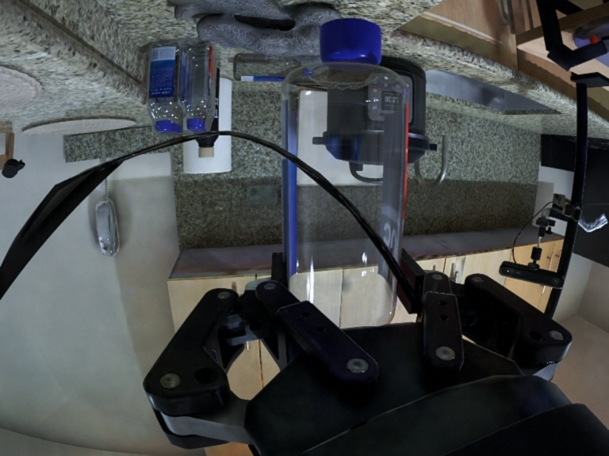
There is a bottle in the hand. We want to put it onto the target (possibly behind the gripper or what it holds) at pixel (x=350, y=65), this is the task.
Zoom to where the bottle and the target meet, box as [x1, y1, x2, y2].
[240, 0, 490, 250]
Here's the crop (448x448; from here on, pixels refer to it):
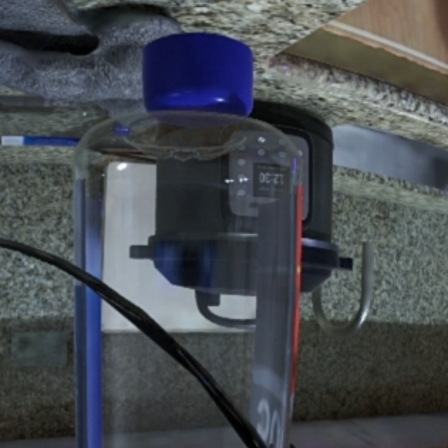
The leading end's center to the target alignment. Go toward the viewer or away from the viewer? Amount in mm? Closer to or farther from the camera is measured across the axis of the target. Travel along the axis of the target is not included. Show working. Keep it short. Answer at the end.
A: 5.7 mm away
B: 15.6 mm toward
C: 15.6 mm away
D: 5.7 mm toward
Leading end at (184, 132), target at (198, 117)
Gap along the axis ≈ 3.0 mm
Pushed straight on, it lands at (184, 122)
Its miss has a component of 5.3 px away from the viewer
Scale that way ≈ 0.93 px/mm
Offset = 5.3 / 0.93 = 5.7 mm
=> D
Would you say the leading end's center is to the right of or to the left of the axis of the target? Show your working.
Leading end at (184, 132), target at (198, 117)
Gap along the axis ≈ 3.0 mm
Pushed straight on, it lands at (184, 122)
Its miss has a component of 13.7 px to the left
Scale that way ≈ 3.54 px/mm
Offset = 13.7 / 3.54 = 3.9 mm
=> Left
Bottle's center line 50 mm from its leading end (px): (184, 301)
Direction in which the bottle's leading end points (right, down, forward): [0.00, -0.97, -0.25]
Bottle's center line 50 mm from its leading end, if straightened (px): (181, 301)
